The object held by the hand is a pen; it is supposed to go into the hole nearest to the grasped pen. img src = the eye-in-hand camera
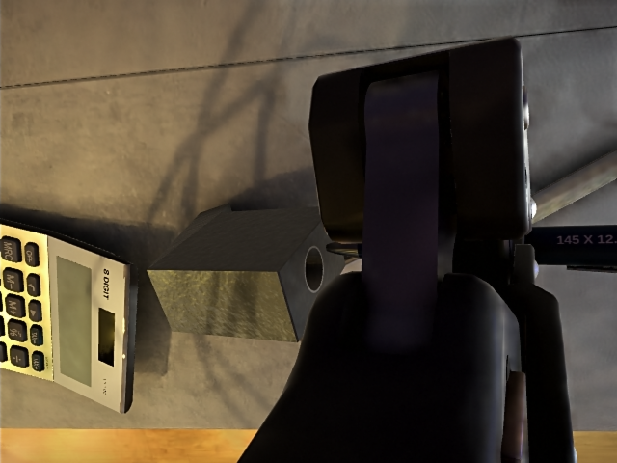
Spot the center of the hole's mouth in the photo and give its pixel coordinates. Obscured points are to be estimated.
x=314, y=269
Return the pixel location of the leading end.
x=327, y=247
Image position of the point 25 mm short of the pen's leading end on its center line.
x=389, y=247
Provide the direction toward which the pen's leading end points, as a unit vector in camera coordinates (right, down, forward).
[-0.89, 0.03, 0.45]
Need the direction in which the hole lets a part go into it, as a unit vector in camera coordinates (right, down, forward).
[-0.90, 0.03, 0.44]
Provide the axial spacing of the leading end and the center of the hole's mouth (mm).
5 mm
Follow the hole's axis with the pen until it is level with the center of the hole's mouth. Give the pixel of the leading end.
x=316, y=247
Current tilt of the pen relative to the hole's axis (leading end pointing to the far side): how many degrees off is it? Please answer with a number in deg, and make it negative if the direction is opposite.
+1
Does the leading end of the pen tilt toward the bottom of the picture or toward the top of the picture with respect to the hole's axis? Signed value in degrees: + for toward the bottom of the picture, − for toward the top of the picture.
0
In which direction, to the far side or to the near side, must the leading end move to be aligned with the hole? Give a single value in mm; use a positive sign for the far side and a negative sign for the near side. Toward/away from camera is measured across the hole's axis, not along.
-2
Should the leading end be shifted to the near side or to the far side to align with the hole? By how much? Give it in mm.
Near side, 2 mm
